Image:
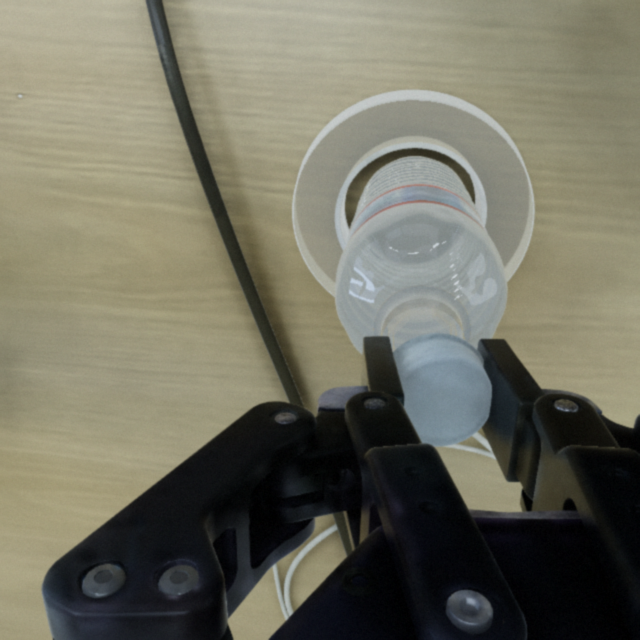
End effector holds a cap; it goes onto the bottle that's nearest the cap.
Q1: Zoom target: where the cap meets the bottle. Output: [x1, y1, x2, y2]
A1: [300, 270, 510, 480]
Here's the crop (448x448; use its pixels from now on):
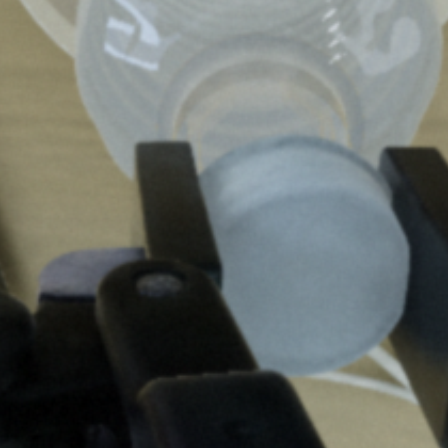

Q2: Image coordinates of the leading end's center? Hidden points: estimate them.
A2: (284, 238)

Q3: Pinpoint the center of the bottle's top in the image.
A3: (261, 163)

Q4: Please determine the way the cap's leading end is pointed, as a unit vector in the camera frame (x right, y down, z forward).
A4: [0.00, -0.38, 0.93]

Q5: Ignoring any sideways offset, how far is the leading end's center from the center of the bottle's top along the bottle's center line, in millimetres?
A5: 20.6 mm

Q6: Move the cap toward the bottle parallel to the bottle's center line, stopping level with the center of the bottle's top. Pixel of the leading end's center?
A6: (278, 168)

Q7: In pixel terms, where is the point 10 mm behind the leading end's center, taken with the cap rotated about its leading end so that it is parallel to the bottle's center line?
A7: (288, 278)

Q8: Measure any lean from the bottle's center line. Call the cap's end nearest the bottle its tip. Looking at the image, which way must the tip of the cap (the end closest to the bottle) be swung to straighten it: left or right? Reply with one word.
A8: right

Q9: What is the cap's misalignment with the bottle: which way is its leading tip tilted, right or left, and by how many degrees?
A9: Left, 7 degrees

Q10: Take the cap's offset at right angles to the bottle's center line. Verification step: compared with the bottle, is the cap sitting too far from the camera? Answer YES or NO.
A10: YES

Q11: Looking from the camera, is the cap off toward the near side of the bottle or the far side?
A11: Far side
